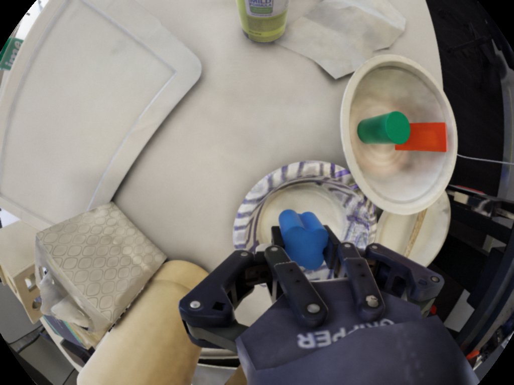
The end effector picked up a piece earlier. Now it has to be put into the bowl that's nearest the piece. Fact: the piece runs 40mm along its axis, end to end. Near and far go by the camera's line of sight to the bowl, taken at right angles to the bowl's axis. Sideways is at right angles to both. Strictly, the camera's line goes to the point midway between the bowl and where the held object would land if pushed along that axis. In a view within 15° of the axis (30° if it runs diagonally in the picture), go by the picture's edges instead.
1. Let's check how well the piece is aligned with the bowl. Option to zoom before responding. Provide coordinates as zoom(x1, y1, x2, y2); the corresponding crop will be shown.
zoom(170, 100, 420, 350)
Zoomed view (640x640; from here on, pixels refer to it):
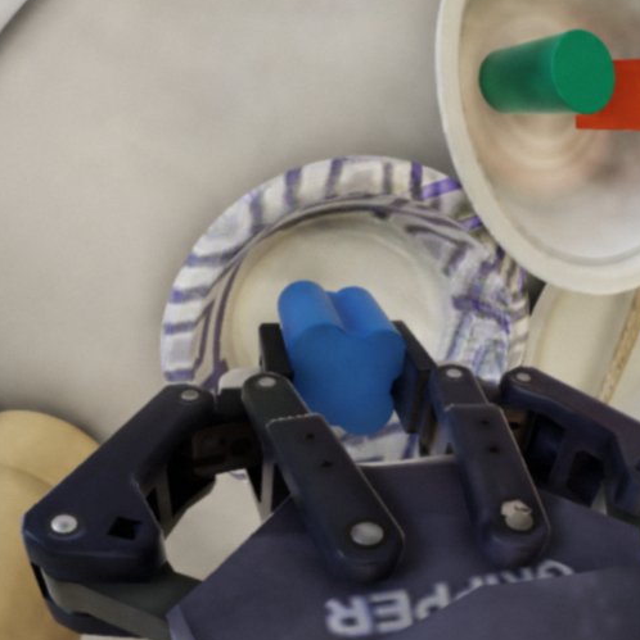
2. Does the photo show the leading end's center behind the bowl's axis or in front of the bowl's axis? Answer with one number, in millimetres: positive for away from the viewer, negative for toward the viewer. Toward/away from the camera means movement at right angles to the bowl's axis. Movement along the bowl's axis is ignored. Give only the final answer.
-19.6
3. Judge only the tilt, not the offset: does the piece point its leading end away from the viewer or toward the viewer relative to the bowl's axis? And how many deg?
1° toward
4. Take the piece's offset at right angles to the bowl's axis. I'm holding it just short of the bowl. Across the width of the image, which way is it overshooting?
To the left.
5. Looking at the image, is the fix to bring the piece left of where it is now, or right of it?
The fix is to bring it right.
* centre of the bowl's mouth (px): [360, 362]
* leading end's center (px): [322, 330]
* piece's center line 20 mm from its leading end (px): [332, 354]
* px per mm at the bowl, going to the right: 2.6
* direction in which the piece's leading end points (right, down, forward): [0.02, -0.22, 0.98]
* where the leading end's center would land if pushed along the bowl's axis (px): [322, 328]
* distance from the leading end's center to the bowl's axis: 21.2 mm
